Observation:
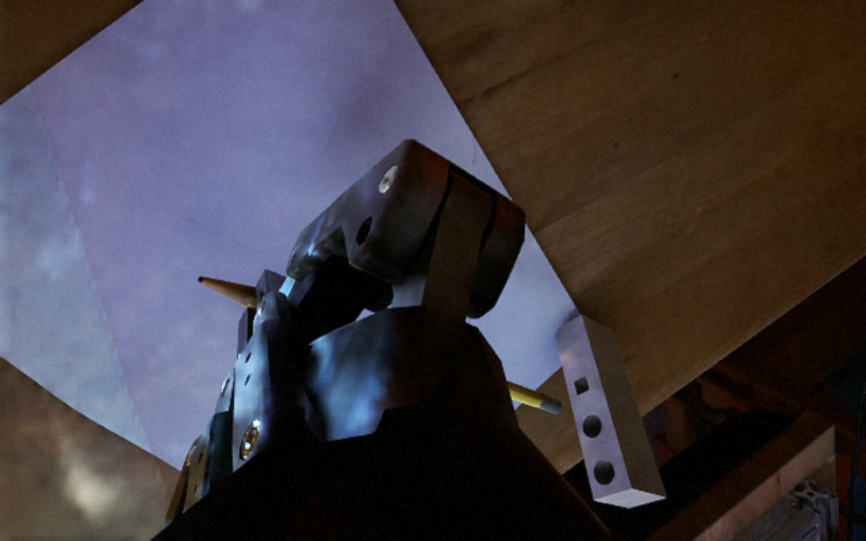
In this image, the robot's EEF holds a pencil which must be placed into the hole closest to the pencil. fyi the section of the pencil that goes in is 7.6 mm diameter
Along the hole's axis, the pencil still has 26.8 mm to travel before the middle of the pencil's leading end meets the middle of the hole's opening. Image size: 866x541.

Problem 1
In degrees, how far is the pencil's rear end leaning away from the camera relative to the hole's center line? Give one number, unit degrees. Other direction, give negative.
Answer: -0.8

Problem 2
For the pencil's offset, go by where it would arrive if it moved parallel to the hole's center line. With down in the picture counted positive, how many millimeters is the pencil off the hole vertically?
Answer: -3.5 mm

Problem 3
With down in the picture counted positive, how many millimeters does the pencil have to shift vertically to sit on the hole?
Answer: 3.5 mm

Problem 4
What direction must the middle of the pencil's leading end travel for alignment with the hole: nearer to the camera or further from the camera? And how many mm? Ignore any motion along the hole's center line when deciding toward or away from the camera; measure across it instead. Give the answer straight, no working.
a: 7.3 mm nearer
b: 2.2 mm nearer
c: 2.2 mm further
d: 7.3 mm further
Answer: b

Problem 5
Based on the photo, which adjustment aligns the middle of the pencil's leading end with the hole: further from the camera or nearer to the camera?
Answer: Nearer
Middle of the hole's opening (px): [592, 426]
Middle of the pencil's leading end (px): [556, 406]
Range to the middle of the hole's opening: 27.6 cm
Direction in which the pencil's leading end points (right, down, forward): [0.79, 0.38, 0.49]
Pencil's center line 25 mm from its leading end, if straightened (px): [522, 394]
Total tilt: 0.8°
